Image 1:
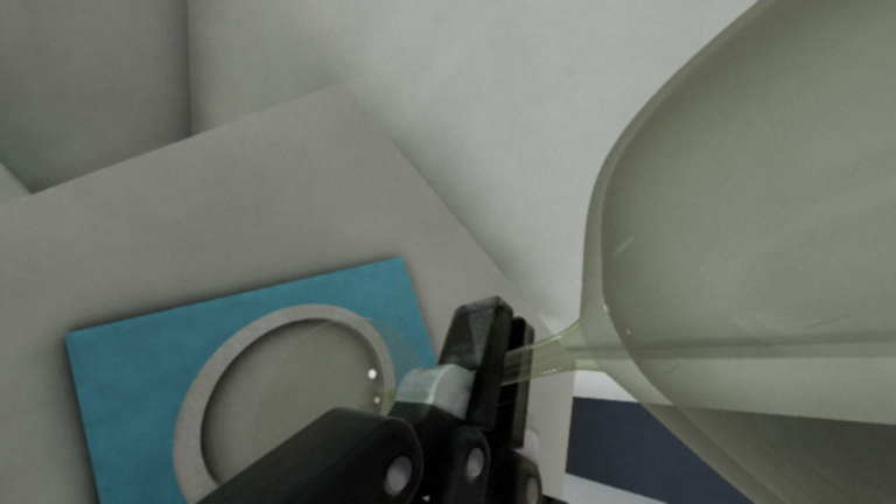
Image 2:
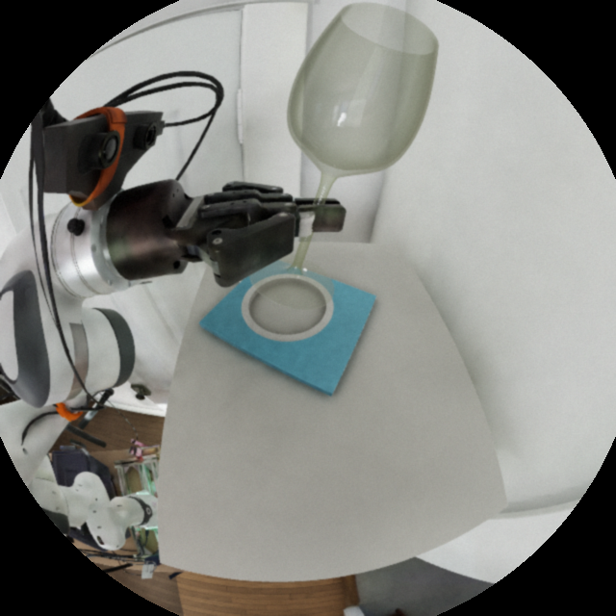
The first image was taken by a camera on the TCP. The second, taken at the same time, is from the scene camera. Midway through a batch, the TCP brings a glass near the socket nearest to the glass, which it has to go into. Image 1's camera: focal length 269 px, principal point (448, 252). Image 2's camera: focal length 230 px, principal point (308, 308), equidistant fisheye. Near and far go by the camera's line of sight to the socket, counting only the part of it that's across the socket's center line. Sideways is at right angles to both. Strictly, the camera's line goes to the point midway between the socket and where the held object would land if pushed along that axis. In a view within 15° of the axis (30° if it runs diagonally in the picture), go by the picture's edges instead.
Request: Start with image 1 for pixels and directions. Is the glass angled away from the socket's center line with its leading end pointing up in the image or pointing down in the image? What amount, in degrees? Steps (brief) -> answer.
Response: Leading end at (362, 409)
50 mm back along its center line: (443, 386)
If it were straight, that would be at (432, 428)
The difference has a component of 44.3 px up in the image
At about 3.46 px/mm, that's 44.3 / 3.46 = 12.8 mm
Its back end leans asin(12.8 / 50) = 15° that way, so its leading end points down in the image
So: down, 15°

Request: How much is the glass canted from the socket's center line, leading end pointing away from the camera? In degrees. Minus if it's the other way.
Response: -2

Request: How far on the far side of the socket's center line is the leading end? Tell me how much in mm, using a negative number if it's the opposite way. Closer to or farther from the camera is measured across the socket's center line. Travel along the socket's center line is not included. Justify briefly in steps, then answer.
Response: Image 1: leading end at (362, 409), socket at (310, 400)
Image 2: leading end at (292, 278), socket at (287, 303)
Let g be the gap along the axis, d the offset away from image 1's camera, and s the offset downward in image 1
s ≈ -2.9 mm
In image 1 it looks 21.8 mm out along the axis: 0.31 g + 0.95 d + 0.03 s = 21.8
In image 2 it looks 22.8 mm out along the axis: 0.69 g - 0.7 d - 0.18 s = 22.8
Solving: g = 41.8 mm, d = 9.4 mm
So: 9.4

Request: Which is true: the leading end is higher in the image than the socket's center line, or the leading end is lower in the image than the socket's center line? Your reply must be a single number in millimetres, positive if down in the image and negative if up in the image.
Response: -2.9
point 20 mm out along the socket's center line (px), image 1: (323, 405)
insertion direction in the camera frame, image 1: [-0.66, 0.29, 0.70]
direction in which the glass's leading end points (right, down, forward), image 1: [-0.72, 0.46, 0.51]
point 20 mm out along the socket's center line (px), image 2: (287, 289)
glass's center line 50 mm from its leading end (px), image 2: (308, 233)
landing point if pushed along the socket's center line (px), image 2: (292, 308)
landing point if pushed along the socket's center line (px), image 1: (329, 399)
